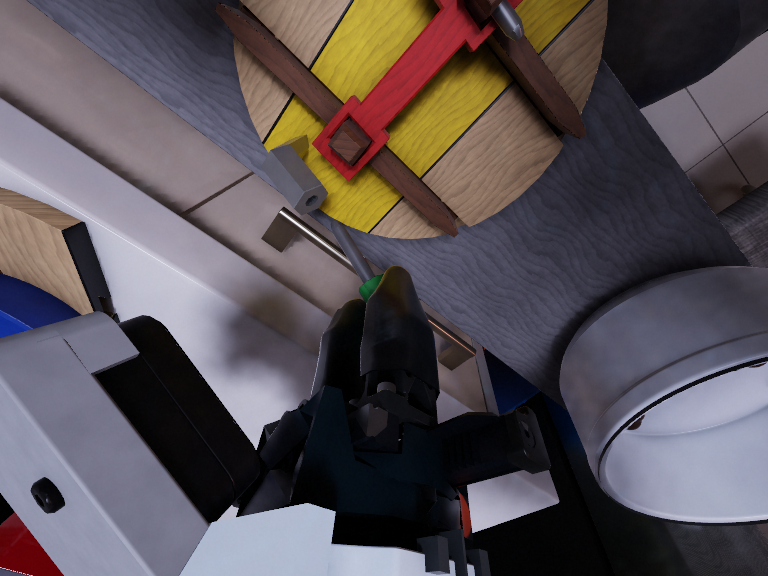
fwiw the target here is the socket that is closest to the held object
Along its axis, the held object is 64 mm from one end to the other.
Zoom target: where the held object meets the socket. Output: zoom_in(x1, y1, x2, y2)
zoom_in(280, 160, 390, 270)
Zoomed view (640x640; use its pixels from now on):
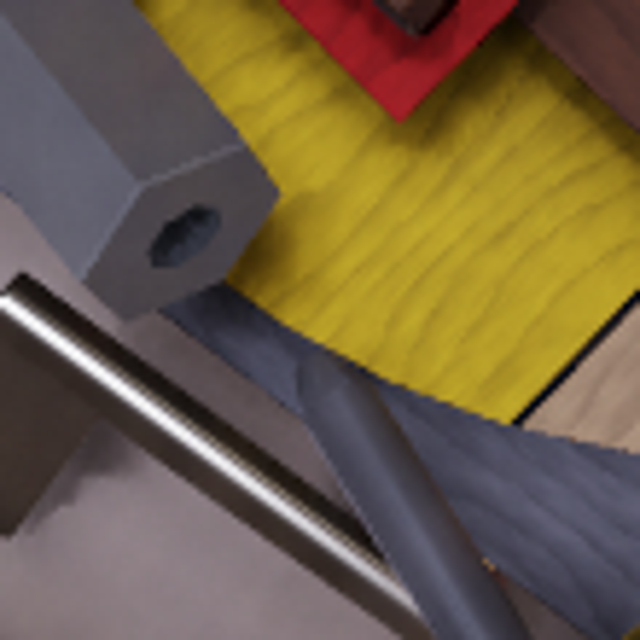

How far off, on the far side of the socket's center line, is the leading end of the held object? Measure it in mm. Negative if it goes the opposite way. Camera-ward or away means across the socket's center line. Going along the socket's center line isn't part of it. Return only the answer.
0.4

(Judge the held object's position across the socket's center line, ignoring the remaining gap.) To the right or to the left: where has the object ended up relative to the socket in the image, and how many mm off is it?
To the right, 1.9 mm

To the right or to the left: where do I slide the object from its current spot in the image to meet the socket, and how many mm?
To the left, 1.9 mm

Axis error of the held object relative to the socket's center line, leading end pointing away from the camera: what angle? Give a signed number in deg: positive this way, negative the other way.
1.5

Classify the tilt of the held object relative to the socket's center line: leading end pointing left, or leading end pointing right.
Right
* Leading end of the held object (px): [311, 362]
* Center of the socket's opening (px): [184, 237]
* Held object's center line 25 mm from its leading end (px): [451, 585]
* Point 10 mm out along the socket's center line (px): [248, 317]
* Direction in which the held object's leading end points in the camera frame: [-0.53, -0.83, 0.18]
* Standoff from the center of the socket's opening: 17.1 mm
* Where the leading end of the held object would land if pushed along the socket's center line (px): [201, 226]
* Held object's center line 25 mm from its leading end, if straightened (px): [478, 569]
